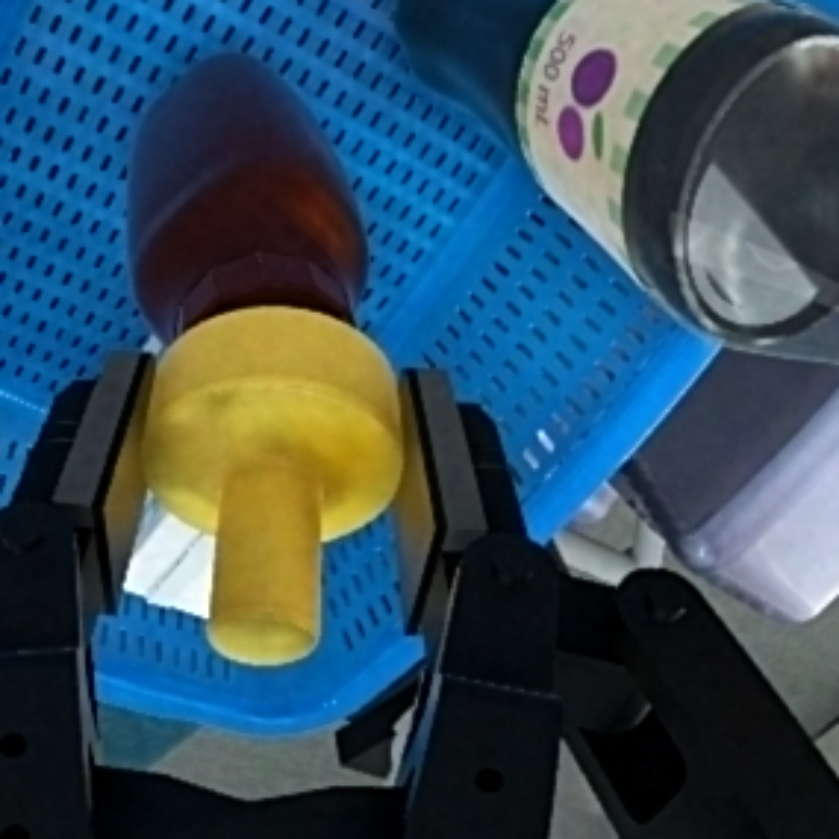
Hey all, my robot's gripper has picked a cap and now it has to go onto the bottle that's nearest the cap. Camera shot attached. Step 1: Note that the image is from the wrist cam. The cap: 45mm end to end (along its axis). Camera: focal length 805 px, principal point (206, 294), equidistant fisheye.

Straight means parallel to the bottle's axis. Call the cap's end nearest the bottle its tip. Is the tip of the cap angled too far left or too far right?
Too far right
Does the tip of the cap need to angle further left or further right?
Further left
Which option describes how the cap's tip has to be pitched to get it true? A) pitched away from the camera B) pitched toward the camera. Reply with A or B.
A
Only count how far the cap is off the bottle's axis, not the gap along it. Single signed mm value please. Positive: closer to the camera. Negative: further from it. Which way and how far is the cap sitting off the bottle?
2.7
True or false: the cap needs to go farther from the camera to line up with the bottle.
True
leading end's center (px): (274, 399)
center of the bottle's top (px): (270, 362)
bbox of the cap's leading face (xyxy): [153, 305, 397, 475]
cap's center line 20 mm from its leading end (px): (270, 496)
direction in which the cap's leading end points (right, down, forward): [0.09, -0.62, 0.78]
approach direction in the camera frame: [-0.05, -0.48, 0.87]
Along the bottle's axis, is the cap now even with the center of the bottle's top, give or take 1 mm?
no
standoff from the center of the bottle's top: 14.9 mm
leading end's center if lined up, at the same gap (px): (281, 411)
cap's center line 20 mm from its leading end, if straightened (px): (291, 480)
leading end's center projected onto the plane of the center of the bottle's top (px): (264, 351)
